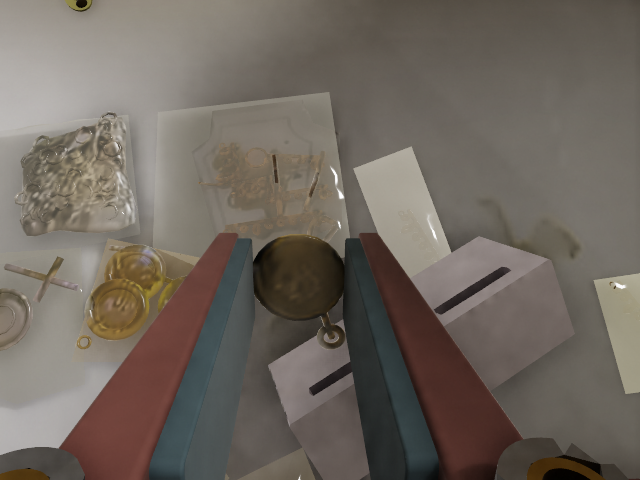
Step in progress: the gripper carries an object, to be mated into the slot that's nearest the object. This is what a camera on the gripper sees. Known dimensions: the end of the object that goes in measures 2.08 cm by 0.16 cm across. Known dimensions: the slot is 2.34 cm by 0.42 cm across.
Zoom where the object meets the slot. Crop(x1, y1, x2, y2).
crop(160, 150, 480, 470)
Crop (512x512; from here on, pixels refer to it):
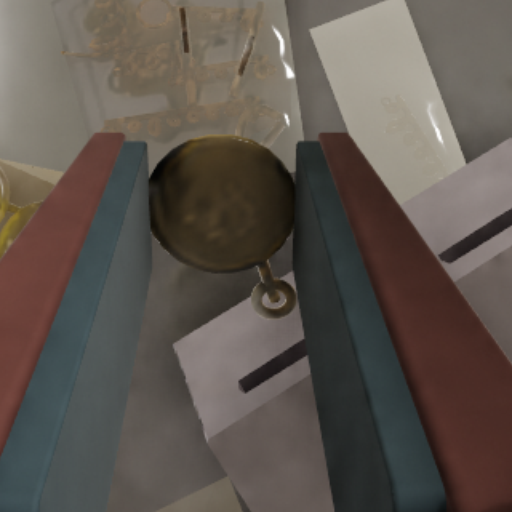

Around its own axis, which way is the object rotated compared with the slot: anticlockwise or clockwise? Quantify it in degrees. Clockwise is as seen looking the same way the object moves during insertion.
Clockwise, 17°

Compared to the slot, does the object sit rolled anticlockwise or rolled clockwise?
Clockwise

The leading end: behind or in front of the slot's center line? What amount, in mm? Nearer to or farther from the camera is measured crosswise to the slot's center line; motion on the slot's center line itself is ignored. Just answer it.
In front, 3 mm

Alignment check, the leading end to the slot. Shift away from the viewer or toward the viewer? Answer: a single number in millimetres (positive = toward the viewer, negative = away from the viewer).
-3

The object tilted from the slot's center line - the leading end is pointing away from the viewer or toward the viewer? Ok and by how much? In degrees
Away, 4°

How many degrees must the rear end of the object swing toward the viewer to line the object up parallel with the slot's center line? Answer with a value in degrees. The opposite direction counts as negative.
-4
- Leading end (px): [283, 316]
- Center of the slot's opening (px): [303, 348]
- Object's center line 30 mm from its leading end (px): [191, 151]
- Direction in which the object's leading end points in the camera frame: [0.42, 0.82, 0.38]
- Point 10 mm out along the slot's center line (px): [275, 298]
